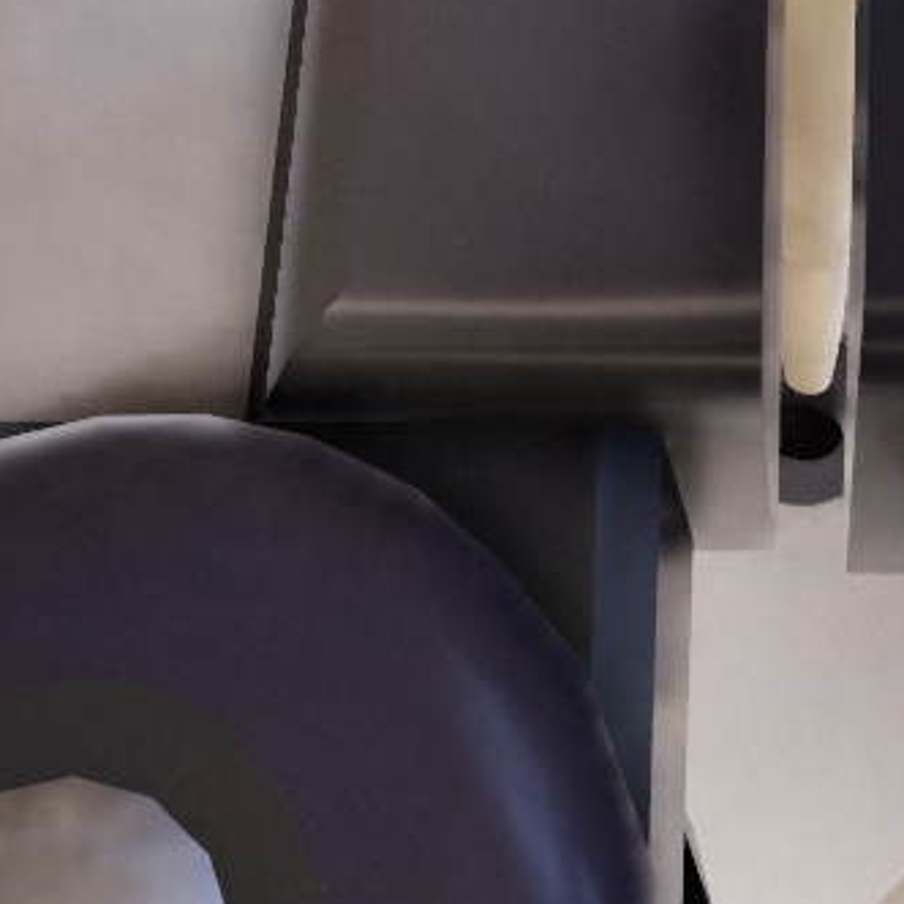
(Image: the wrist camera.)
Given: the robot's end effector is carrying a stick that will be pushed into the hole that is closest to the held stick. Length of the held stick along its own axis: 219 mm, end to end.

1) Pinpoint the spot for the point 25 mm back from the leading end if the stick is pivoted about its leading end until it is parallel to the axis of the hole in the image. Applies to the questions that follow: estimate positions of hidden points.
(810, 315)

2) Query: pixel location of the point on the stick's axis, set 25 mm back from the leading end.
(810, 319)

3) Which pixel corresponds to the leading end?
(808, 376)

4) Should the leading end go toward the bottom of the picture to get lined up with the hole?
Yes

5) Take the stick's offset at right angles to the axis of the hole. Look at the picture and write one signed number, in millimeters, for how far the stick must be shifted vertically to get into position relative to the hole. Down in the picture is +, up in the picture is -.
+2 mm

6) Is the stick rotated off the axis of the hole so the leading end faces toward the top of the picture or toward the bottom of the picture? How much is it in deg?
1 degree up

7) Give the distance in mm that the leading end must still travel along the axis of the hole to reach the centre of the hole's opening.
Hard to tell from nearly end-on: probably 0 to 15 mm. A side view would help.

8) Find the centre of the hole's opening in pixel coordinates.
(802, 417)

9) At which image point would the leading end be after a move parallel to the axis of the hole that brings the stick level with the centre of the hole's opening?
(807, 390)

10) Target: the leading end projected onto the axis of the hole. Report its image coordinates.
(803, 404)
